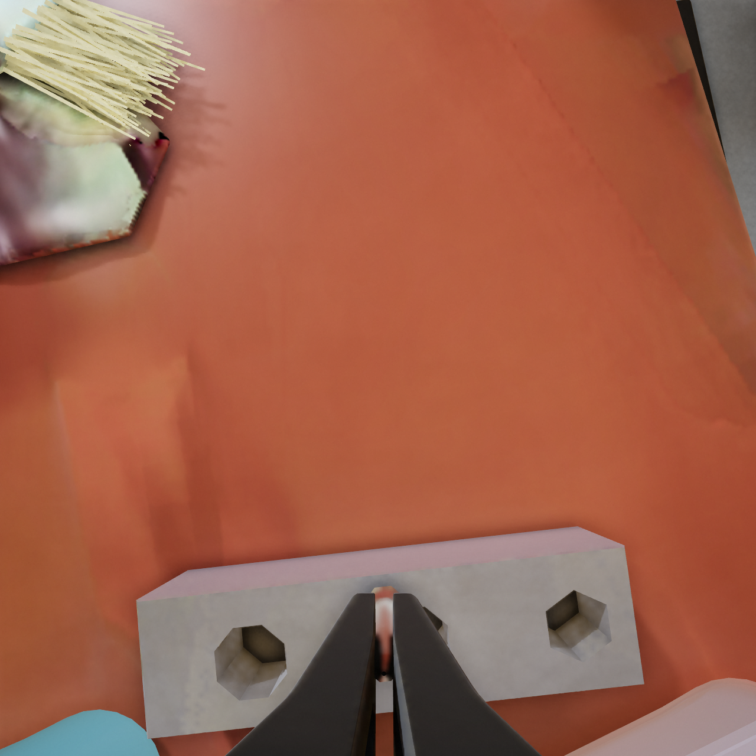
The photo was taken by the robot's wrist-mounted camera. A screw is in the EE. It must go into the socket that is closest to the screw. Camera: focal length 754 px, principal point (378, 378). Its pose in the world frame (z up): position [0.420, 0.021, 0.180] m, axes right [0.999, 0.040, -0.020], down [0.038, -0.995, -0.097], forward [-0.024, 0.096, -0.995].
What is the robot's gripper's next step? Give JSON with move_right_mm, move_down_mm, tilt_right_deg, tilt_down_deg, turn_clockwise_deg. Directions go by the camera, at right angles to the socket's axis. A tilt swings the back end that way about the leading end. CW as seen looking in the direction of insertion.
{"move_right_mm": 5.5, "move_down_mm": 7.4, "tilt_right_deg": 0, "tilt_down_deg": 0, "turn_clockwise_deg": 0}
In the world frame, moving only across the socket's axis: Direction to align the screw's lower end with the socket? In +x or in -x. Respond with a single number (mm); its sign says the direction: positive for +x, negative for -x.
5.8
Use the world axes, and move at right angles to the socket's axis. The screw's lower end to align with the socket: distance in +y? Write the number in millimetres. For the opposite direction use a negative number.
-7.2
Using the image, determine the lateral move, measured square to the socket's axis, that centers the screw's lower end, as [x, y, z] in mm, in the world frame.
[5.8, -7.2, 0.0]
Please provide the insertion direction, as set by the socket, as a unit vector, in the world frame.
[0.00, 0.00, -1.00]
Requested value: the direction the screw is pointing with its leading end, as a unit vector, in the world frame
[-0.01, -0.01, -1.00]
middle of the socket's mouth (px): (414, 644)
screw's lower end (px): (385, 606)
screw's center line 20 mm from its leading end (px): (384, 630)
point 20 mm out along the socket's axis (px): (417, 675)
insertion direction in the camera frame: [0.02, 0.10, 1.00]
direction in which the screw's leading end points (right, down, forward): [0.01, 0.10, 0.99]
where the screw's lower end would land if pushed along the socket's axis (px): (385, 603)
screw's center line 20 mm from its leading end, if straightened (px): (383, 631)
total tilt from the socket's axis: 1 degree
